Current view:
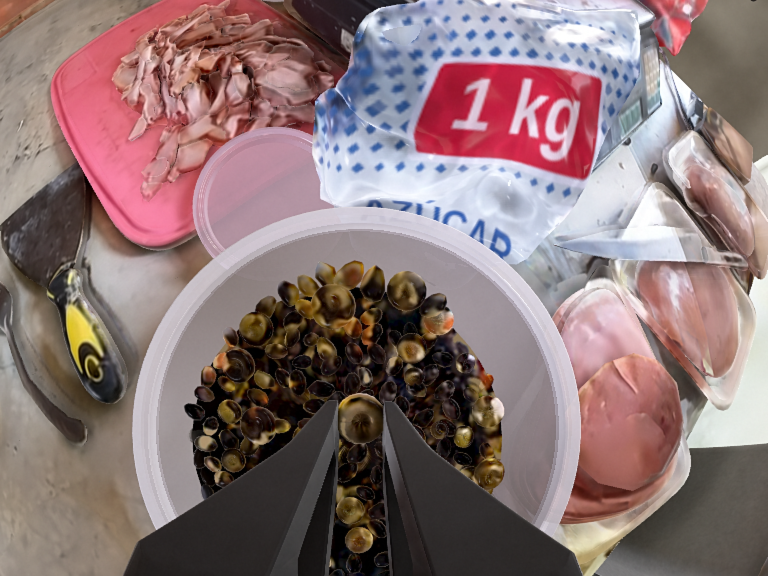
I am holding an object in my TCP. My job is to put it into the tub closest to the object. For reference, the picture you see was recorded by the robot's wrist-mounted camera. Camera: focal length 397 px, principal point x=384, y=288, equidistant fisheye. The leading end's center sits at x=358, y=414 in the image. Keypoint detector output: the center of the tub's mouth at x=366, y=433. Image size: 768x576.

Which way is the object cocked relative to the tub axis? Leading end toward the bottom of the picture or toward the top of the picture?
Up

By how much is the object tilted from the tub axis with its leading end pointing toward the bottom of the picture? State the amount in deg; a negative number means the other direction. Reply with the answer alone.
-21
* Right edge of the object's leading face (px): x=383, y=414
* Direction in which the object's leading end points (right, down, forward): [-0.21, -0.05, 0.98]

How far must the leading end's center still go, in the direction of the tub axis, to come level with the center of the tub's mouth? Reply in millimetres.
Hard to tell when looking along the axis: about 34 to 50 mm. A side view would help.
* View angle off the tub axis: 5°

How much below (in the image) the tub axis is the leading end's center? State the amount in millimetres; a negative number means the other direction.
-6.8

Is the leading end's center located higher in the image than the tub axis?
Yes
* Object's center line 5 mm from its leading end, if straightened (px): x=360, y=414
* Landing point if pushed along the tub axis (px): x=352, y=416
